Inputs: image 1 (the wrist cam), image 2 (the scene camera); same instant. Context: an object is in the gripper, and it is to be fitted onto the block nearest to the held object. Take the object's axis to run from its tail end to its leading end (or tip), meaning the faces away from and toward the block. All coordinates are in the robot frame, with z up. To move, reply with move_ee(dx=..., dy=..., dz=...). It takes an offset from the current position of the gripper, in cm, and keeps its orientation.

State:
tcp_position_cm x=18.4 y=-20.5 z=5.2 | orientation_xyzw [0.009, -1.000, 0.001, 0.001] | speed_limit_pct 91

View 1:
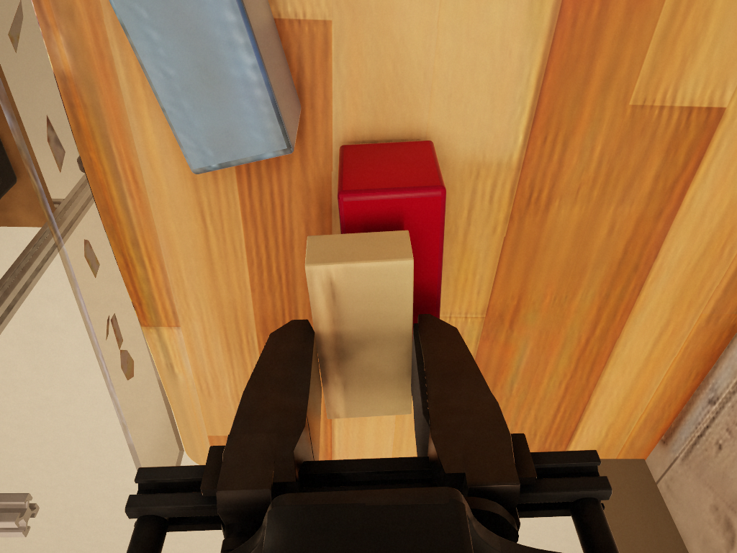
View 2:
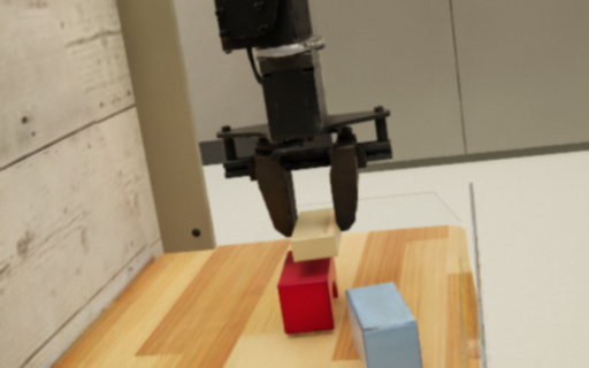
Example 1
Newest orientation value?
[0.009, -1.000, 0.001, 0.001]
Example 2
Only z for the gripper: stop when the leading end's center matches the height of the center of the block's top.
move_ee(dx=0.0, dy=0.0, dz=-1.1)
